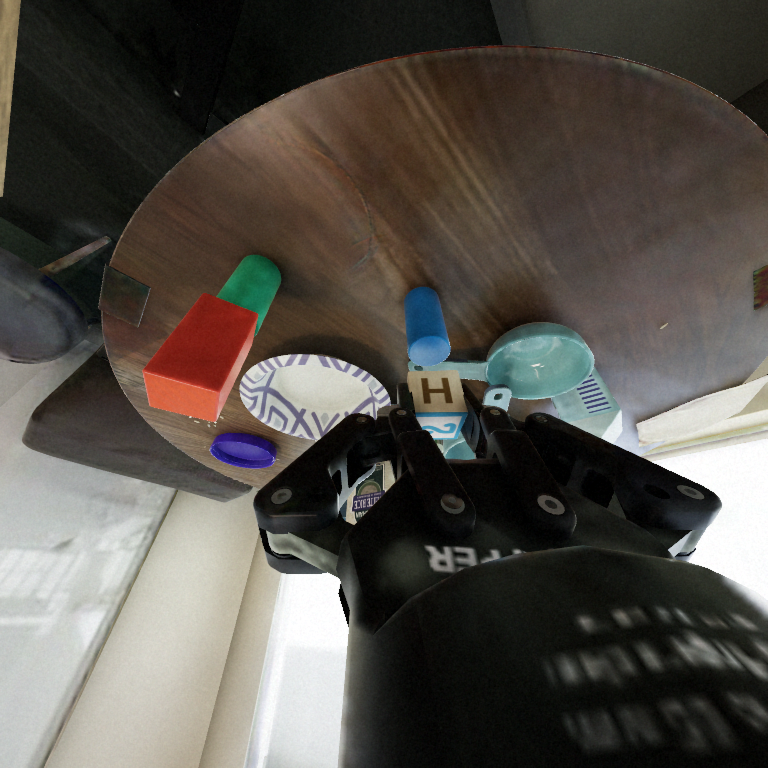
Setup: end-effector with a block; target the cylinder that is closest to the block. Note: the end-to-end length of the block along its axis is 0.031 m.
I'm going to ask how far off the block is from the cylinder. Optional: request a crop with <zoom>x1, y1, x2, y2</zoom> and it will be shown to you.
<zoom>380, 310, 510, 440</zoom>
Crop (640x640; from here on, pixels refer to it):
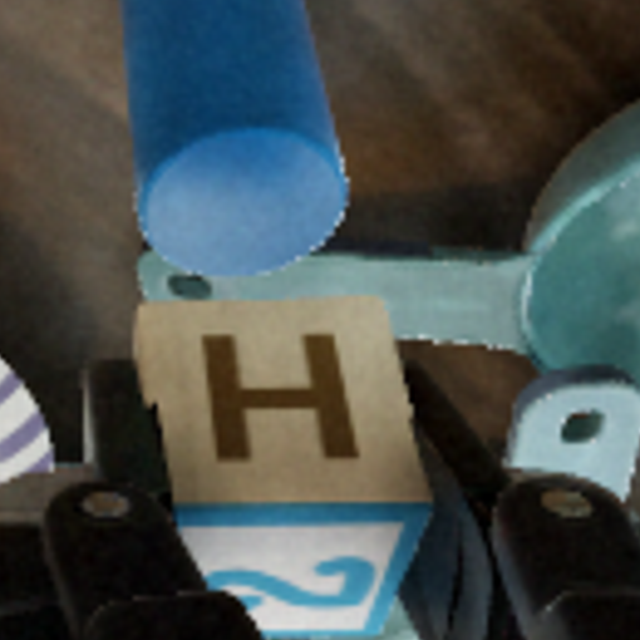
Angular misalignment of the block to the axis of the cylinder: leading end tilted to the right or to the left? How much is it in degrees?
0°
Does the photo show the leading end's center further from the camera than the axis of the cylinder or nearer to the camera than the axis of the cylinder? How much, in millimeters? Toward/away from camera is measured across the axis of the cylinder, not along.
3.3 mm further
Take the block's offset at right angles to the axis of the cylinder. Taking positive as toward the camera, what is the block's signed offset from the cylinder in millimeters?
-3.3 mm
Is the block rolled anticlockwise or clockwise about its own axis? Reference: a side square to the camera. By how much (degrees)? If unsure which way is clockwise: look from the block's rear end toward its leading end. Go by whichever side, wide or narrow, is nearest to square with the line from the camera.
11° clockwise
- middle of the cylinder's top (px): x=242, y=210
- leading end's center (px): x=246, y=369
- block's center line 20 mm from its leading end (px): x=265, y=500
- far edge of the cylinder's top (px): x=252, y=279
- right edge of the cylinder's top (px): x=348, y=192
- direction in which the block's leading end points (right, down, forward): [-0.01, -0.78, 0.63]
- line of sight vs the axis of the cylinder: 45°
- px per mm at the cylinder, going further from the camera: 5.1
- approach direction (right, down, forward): [0.00, -0.77, 0.63]
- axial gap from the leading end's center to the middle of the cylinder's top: 25.6 mm
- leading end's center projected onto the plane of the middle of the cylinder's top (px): x=225, y=229
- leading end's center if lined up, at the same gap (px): x=264, y=350
